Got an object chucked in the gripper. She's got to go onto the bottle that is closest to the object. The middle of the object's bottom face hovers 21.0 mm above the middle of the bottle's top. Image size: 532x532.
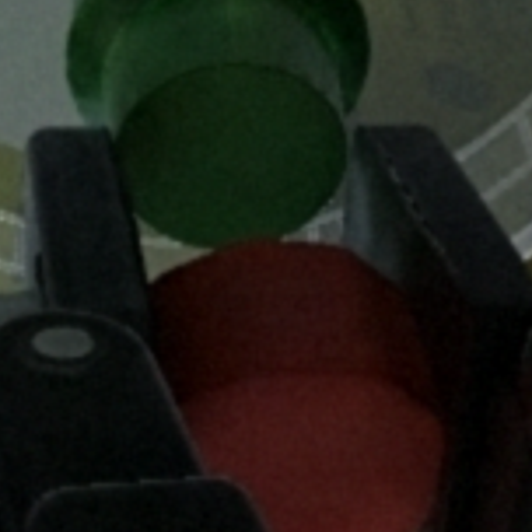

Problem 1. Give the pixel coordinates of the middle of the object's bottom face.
(260, 351)
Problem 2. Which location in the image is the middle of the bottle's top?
(229, 161)
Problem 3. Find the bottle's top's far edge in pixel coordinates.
(239, 251)
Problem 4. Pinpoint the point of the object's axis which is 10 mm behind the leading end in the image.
(281, 441)
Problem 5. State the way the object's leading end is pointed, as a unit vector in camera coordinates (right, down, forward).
[-0.03, -0.59, 0.81]
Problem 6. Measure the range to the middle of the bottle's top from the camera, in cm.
16.9 cm
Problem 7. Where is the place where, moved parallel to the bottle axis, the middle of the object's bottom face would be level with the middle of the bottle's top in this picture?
(240, 187)
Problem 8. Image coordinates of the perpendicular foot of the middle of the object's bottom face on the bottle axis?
(247, 324)
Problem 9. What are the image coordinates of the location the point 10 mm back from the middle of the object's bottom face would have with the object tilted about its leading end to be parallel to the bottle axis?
(270, 443)
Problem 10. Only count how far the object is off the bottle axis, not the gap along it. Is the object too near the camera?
No
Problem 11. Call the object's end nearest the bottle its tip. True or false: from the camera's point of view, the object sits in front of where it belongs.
False
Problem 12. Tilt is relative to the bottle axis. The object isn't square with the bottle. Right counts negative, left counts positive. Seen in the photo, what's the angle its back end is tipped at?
-5°
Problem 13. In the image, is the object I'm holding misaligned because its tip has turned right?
No
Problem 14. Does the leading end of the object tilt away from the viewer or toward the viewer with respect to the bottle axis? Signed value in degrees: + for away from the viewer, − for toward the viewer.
0
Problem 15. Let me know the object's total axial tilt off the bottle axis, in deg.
5°
